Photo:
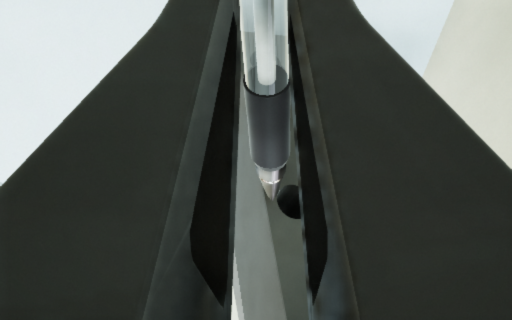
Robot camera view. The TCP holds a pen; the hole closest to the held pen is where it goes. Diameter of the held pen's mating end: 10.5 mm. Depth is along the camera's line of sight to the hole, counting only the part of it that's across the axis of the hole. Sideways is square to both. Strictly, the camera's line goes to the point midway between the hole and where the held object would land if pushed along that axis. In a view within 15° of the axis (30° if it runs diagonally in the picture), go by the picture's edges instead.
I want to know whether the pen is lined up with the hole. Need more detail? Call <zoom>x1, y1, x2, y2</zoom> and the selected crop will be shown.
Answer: <zoom>170, 90, 330, 250</zoom>
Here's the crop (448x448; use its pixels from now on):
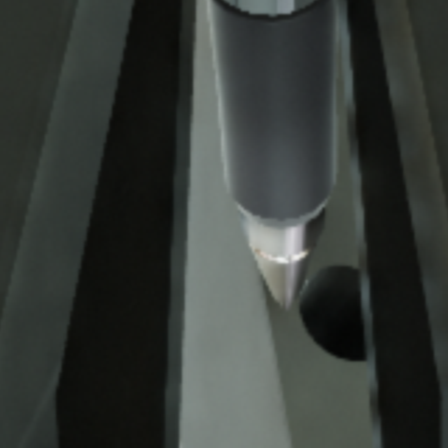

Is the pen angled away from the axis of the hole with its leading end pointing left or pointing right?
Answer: right

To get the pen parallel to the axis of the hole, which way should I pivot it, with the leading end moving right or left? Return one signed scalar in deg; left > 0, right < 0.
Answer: 19

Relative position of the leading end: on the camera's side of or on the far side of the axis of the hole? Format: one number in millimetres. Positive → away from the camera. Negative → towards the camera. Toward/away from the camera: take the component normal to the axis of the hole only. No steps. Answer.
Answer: -6

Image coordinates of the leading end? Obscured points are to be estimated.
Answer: (286, 306)

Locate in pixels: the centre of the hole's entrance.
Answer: (348, 312)

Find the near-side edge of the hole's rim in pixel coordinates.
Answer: (320, 347)

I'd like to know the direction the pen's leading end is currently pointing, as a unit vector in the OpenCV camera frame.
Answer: [0.05, 0.56, 0.82]

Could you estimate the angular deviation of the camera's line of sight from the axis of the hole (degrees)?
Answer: 34

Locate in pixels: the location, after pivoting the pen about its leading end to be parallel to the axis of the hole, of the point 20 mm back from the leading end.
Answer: (356, 219)

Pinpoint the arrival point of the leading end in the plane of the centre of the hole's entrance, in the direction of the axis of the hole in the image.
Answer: (282, 312)
